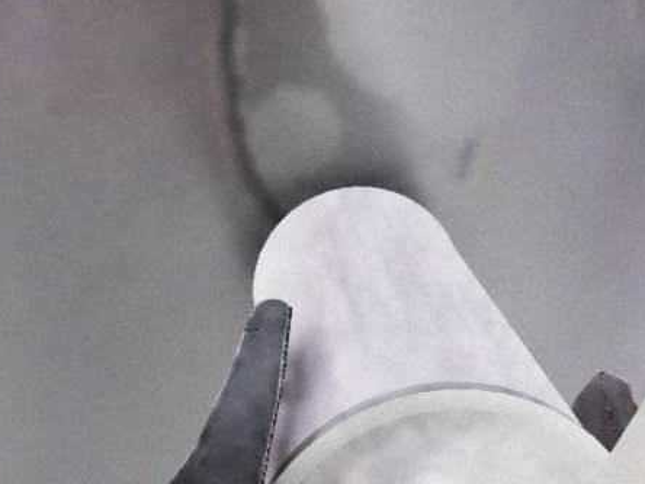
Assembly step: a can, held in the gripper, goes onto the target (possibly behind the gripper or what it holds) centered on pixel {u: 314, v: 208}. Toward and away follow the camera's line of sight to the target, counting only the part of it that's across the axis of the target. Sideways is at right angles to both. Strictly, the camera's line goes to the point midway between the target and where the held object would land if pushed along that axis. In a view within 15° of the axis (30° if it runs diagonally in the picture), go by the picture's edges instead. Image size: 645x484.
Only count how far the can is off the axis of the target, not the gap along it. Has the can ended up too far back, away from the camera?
Yes
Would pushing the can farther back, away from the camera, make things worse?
Yes
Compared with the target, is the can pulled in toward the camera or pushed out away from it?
Pushed out
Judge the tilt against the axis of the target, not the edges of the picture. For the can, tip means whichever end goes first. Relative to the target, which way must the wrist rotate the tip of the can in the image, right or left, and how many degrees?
Left, 4 degrees
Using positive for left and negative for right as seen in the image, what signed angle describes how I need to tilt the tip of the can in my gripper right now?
4°
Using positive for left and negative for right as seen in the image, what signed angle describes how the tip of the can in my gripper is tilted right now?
-4°
